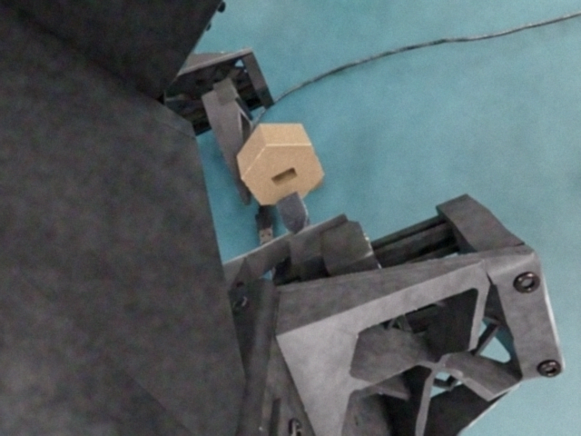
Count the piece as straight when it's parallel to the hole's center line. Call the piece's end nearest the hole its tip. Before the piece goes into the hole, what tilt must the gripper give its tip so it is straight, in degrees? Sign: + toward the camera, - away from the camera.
-6°
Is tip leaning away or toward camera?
toward
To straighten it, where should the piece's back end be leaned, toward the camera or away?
It should be leaned toward the camera.
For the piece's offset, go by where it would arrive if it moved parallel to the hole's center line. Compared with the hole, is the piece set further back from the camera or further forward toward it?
Further back
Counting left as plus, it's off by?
2.8 mm
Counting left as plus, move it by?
-2.8 mm
